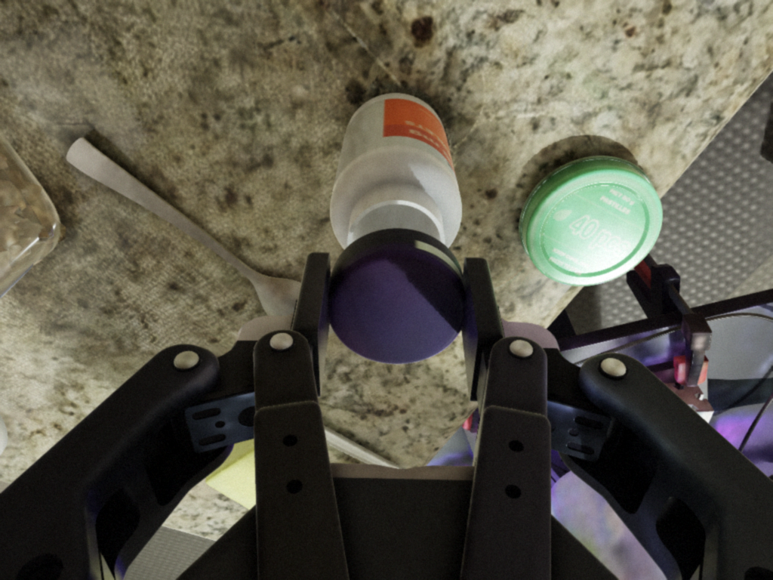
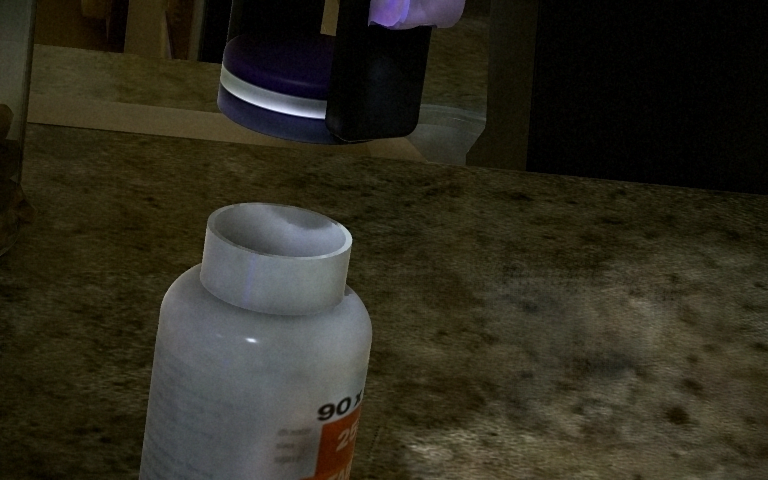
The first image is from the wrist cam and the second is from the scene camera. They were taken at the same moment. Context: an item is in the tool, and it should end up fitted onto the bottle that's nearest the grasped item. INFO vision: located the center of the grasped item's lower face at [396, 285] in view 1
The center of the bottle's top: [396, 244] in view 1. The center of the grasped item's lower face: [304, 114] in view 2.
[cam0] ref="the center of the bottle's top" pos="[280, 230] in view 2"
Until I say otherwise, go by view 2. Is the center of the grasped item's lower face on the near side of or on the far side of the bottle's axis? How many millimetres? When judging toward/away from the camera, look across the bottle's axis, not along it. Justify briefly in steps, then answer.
View 2: leading end at [304, 114], bottle at [280, 230]
View 1: leading end at [396, 285], bottle at [396, 244]
Let g be the gap along the axis, d the offset away from view 2's camera, and s the offset to the right in view 2
s ≈ 1.6 mm
In view 2 it looks 26.8 mm out along the axis: 0.93 g + 0.37 d = 26.8
In view 1 it looks 0.1 mm across the axis (right is positive): -0.8 d + 0.6 s = 0.1
Solving: g = 28.4 mm, d = 1.1 mm
So: far side, 1.1 mm

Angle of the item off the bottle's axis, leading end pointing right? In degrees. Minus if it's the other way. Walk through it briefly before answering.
Leading end at [304, 114]
10 mm back along its center line: [310, 73]
If it were straight, that would be at [310, 73]
The difference has a component of 0.2 px left
At about 4.43 px/mm, that's 0.2 / 4.43 = 0.0 mm
Its rear end leans asin(0.0 / 10) = 0° that way
So: 0
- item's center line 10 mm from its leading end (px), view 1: [396, 305]
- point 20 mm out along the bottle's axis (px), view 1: [396, 276]
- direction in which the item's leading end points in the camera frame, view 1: [0.01, -0.57, 0.82]
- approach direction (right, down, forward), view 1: [0.01, -0.57, 0.82]
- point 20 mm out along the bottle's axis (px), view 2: [291, 149]
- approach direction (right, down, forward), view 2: [-0.15, 0.92, 0.36]
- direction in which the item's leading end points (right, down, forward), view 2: [-0.15, 0.92, 0.37]
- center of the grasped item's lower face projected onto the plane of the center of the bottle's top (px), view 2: [287, 229]
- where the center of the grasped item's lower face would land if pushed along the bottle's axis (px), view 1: [396, 239]

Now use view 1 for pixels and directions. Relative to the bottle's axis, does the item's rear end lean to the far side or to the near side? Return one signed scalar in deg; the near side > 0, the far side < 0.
0
